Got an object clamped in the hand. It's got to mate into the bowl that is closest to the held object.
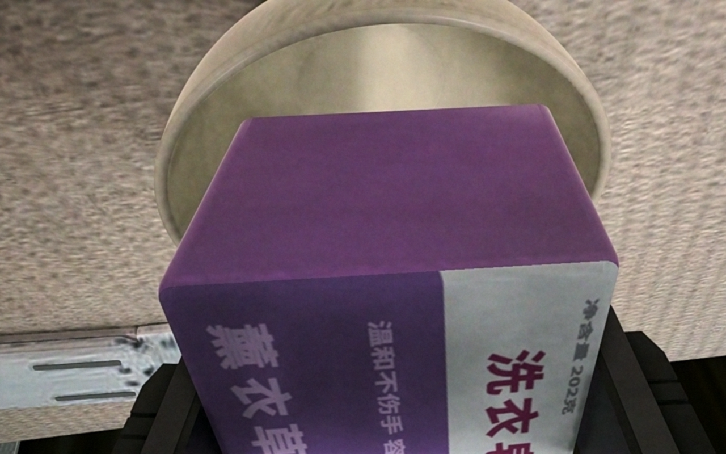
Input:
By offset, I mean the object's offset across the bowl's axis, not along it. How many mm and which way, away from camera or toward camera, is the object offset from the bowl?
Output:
17.1 mm toward the camera.
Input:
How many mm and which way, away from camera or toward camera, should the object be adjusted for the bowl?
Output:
17.1 mm away from the camera.
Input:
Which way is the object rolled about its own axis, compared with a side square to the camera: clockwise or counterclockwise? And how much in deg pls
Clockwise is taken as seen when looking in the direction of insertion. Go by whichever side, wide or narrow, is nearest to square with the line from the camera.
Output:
clockwise, 4°
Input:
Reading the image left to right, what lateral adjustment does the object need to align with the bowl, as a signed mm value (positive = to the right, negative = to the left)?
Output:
-2.8 mm
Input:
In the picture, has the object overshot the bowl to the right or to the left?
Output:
It has overshot to the right.
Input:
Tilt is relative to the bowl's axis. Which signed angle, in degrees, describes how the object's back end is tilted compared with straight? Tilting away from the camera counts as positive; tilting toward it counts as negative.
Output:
-14°
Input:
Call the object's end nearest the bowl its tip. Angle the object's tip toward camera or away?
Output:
toward
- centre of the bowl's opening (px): [385, 211]
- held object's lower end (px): [401, 246]
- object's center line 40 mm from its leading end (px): [422, 393]
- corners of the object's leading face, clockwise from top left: [239, 116], [549, 87], [518, 341], [294, 360]
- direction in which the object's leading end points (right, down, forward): [-0.04, -0.61, 0.79]
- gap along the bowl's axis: 24.9 mm
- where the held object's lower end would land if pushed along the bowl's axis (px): [390, 167]
